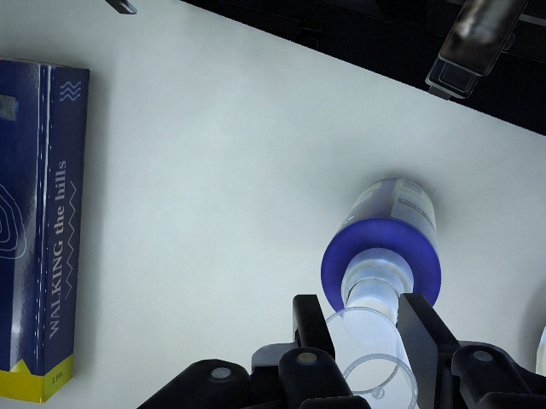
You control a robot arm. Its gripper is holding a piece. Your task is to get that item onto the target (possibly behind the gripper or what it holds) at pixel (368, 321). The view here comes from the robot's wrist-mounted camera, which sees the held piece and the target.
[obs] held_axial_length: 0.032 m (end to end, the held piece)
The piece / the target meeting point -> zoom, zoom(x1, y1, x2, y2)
zoom(290, 209, 490, 409)
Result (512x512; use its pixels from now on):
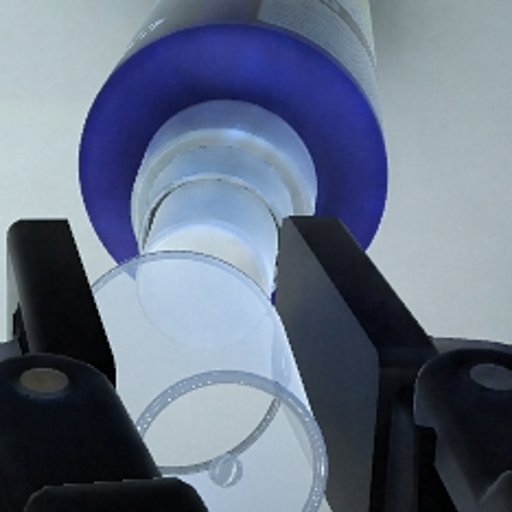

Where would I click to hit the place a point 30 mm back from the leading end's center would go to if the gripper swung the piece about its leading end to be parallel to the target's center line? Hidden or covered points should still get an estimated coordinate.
(139, 494)

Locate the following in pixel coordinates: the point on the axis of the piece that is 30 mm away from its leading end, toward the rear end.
(223, 465)

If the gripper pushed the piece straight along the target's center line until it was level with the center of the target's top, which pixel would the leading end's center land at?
(195, 272)

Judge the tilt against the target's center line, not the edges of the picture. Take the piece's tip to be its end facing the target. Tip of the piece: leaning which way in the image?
Left

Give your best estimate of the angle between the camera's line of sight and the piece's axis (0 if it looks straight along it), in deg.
20 deg

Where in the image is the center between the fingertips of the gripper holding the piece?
(167, 292)

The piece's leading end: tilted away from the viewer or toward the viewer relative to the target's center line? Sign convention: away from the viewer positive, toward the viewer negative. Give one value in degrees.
9

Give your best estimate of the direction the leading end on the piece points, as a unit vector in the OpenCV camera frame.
[-0.01, -0.07, 1.00]

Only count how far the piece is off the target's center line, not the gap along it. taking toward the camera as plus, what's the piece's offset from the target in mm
+2 mm

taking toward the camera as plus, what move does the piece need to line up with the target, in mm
-2 mm

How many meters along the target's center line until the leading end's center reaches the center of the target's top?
0.028 m

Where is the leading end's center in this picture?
(173, 361)

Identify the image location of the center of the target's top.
(202, 289)
